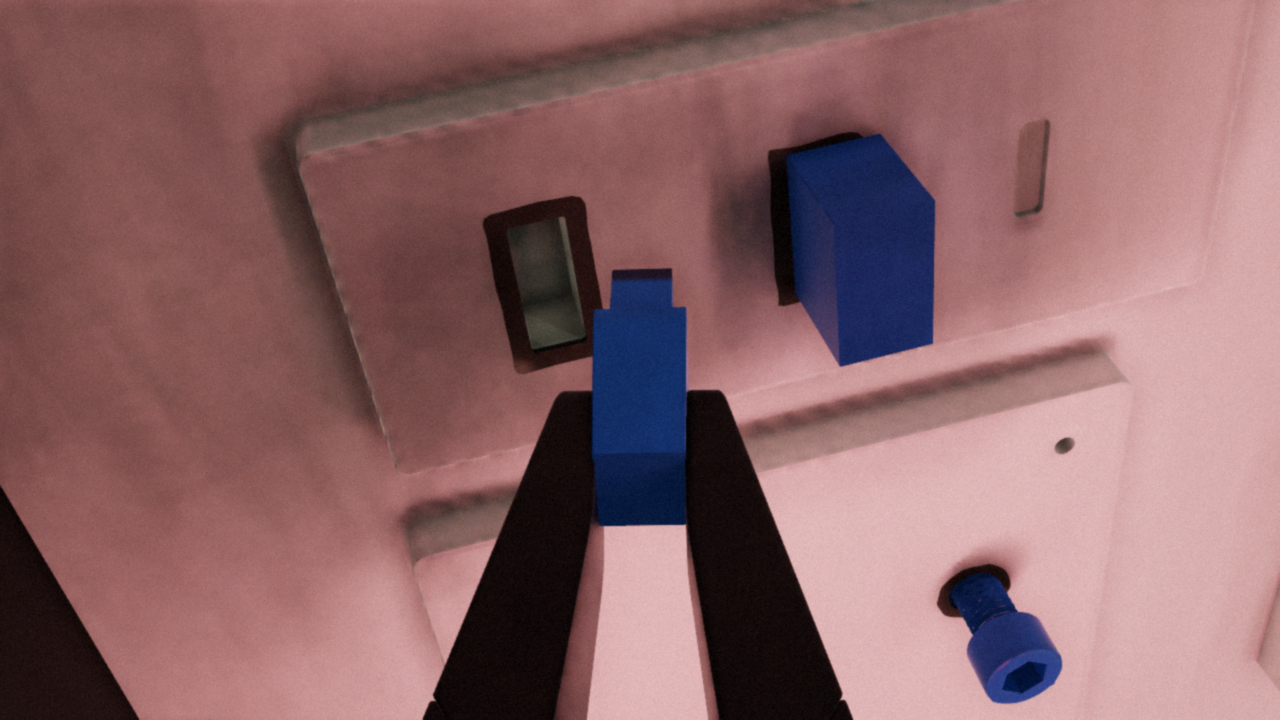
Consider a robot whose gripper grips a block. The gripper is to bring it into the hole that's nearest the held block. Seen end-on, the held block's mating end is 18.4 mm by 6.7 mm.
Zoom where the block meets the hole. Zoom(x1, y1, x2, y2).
zoom(420, 90, 900, 570)
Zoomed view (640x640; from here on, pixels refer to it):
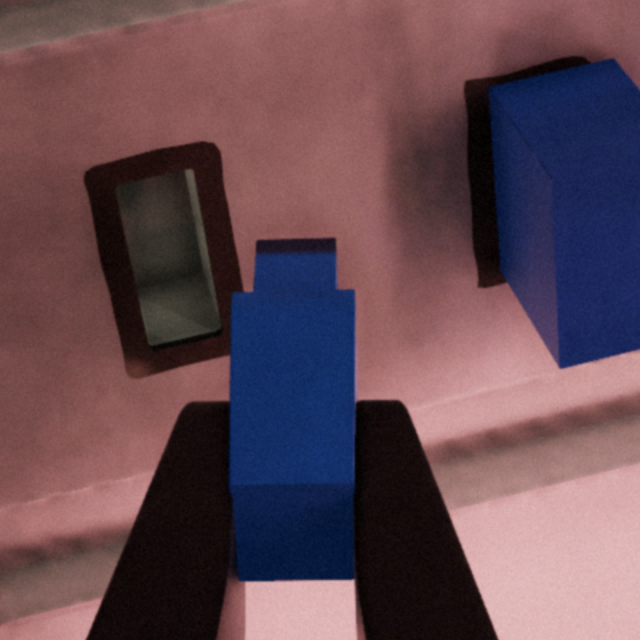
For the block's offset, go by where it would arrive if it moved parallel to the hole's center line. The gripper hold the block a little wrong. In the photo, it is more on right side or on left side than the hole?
Right side
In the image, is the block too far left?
No
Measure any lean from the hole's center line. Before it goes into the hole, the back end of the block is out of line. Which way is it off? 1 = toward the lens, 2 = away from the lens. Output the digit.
1
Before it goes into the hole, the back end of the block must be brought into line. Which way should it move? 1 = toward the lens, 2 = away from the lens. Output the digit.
2
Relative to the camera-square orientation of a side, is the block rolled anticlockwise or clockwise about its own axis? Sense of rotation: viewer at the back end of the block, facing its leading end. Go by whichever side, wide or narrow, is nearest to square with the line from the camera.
anticlockwise
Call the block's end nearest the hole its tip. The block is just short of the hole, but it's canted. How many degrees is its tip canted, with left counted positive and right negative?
-14°
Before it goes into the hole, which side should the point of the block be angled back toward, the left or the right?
It should be angled back toward the left.
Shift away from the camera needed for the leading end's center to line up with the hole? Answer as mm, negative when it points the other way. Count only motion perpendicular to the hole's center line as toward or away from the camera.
+1
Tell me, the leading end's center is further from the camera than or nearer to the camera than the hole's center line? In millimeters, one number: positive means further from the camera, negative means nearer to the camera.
-1
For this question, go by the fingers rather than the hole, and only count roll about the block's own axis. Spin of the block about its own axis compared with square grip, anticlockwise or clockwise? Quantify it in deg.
1° anticlockwise
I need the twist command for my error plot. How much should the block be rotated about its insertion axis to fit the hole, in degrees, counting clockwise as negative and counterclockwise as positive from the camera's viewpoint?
4°
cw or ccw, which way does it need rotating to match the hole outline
ccw
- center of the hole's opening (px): (171, 263)
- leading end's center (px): (301, 328)
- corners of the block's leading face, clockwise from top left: (256, 239), (336, 237), (343, 411), (268, 413)
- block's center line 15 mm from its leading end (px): (297, 440)
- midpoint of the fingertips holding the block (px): (284, 424)
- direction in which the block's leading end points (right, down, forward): [0.02, -0.60, 0.80]
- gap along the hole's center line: 17 mm
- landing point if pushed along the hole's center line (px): (260, 225)
